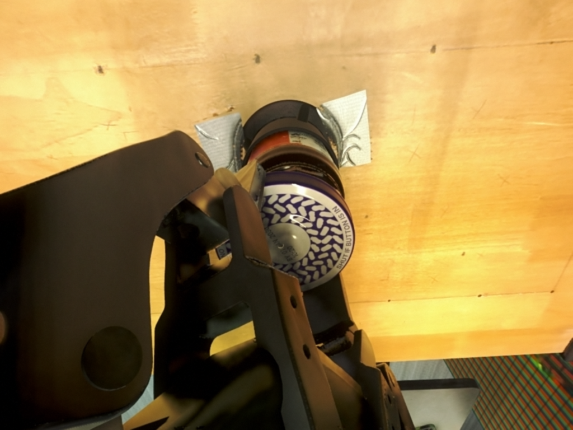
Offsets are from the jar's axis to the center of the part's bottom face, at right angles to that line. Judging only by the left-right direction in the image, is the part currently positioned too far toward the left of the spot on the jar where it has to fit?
Yes
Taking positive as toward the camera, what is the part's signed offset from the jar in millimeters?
+7 mm
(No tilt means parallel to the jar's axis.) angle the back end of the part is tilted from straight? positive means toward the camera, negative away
-4°
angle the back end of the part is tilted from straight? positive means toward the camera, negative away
-4°
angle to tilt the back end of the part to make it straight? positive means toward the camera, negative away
+4°
